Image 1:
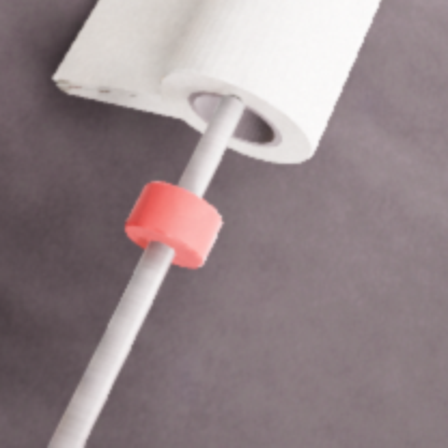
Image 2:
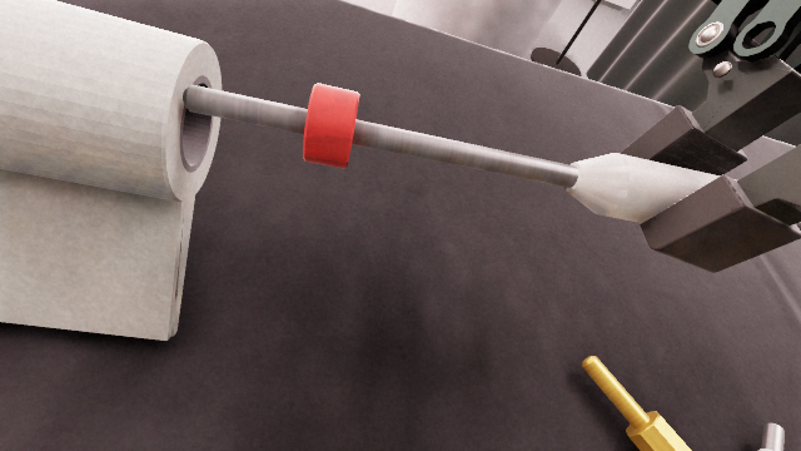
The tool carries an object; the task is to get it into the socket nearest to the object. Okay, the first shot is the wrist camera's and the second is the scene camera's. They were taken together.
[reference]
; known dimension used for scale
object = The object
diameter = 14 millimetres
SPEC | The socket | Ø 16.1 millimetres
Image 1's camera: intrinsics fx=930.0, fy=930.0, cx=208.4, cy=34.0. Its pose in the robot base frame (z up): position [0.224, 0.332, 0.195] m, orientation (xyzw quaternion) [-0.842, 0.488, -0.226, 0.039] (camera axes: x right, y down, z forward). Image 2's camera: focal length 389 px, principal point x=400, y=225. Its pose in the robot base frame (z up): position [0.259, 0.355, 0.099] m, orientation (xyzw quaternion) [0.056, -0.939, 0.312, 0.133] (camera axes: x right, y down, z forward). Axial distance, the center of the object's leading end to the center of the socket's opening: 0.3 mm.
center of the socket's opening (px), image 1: x=234, y=120
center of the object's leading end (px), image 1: x=235, y=98
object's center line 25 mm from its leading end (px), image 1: x=173, y=225
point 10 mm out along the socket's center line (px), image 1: x=211, y=167
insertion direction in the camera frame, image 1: [0.42, -0.80, 0.42]
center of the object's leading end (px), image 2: x=185, y=97
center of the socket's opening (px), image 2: x=198, y=125
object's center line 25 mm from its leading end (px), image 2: x=331, y=127
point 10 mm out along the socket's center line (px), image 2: x=251, y=137
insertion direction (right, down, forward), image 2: [-0.96, -0.19, -0.21]
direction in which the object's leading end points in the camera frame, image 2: [-0.97, -0.16, -0.17]
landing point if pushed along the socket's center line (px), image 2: x=184, y=96
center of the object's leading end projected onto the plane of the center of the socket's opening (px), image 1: x=235, y=96
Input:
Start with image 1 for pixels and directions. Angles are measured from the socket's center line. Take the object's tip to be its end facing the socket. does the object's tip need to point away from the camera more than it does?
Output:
no
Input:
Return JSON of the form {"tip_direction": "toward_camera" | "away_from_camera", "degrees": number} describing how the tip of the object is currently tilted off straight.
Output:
{"tip_direction": "away_from_camera", "degrees": 3}
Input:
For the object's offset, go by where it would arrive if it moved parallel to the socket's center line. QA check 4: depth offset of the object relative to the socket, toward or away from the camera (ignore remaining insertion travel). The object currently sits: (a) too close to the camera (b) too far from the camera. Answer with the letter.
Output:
a
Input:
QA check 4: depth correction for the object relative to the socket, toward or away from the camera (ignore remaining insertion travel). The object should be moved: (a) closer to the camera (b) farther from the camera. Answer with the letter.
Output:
b
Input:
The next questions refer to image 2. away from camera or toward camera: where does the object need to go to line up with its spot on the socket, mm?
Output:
away from camera, 9.6 mm
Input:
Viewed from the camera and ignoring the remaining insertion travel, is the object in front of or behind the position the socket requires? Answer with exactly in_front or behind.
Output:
in_front
